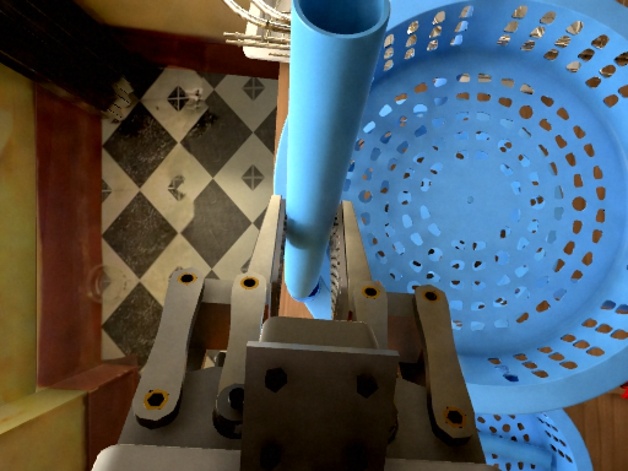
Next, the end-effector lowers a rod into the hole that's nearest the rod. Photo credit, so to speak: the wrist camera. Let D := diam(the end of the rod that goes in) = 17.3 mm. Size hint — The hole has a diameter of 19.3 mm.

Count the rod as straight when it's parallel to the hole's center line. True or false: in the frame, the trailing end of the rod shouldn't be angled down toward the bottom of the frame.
False
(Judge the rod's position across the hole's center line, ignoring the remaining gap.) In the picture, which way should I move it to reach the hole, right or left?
right
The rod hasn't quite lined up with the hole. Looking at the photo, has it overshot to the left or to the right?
It has overshot to the left.
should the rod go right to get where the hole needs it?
yes
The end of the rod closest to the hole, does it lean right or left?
It leans left.
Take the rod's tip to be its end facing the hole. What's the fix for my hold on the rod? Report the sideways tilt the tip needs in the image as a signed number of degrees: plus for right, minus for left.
9°
